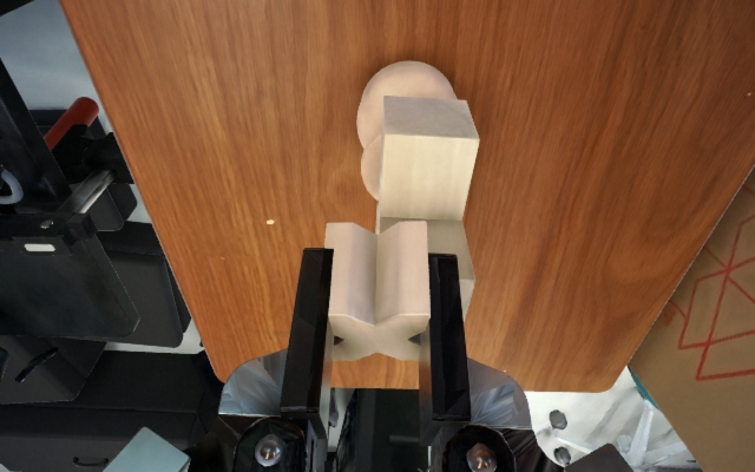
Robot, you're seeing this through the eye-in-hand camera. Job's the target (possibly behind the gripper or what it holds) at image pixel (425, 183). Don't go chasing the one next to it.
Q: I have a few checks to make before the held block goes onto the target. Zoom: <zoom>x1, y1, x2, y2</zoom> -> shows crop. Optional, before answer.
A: <zoom>200, 62, 610, 472</zoom>
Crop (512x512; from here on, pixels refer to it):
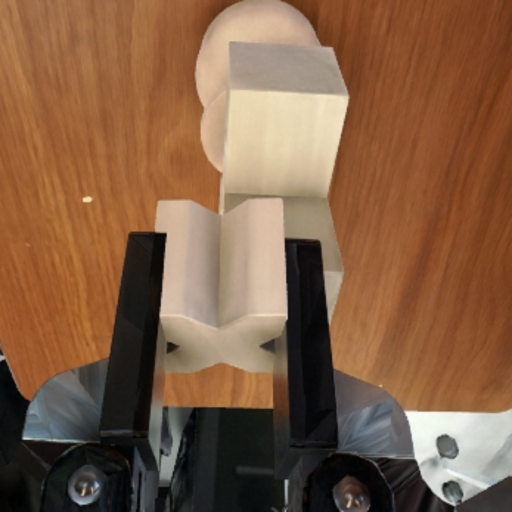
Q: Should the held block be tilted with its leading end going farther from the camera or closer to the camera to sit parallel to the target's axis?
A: farther
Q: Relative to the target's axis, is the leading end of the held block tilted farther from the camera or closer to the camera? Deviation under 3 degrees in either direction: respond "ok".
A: closer
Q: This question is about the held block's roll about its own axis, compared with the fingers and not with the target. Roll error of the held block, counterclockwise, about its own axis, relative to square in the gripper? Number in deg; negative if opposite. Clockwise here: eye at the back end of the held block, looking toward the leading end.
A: 5
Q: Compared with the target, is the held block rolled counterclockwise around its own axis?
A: yes
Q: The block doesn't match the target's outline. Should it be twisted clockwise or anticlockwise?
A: clockwise
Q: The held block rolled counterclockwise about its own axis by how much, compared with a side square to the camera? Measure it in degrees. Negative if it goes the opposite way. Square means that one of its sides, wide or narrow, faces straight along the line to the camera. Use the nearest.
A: 4
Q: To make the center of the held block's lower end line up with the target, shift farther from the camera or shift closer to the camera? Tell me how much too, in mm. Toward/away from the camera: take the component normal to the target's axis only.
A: 5.7 mm farther
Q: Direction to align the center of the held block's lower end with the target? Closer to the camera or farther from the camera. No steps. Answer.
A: farther
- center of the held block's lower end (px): x=222, y=234
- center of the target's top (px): x=281, y=151
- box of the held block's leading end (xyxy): [156, 196, 282, 266]
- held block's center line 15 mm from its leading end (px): x=220, y=298
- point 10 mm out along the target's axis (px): x=283, y=174
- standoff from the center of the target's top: 37.4 mm
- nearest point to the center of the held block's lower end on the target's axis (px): x=291, y=252
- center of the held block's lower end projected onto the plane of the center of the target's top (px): x=225, y=135
